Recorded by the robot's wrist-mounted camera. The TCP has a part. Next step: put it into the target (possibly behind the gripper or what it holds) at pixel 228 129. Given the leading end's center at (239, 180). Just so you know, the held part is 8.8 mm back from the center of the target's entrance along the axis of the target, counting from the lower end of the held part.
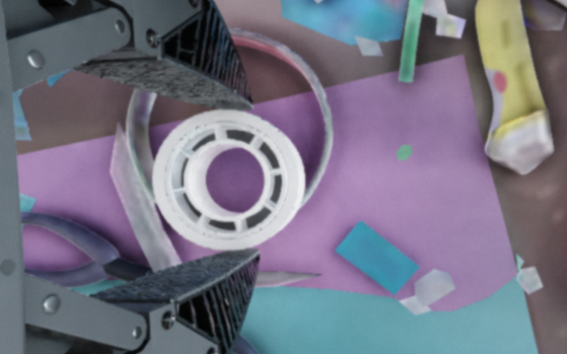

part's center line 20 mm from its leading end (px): (227, 180)
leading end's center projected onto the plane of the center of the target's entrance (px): (246, 180)
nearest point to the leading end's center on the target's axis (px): (220, 127)

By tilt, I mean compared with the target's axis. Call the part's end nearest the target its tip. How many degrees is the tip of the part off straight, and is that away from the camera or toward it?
5.3°, away from the camera

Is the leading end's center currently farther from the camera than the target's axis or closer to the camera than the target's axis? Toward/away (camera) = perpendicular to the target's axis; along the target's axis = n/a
closer

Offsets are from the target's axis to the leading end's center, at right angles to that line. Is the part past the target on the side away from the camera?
No

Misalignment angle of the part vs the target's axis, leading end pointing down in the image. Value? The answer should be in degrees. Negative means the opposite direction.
0.8
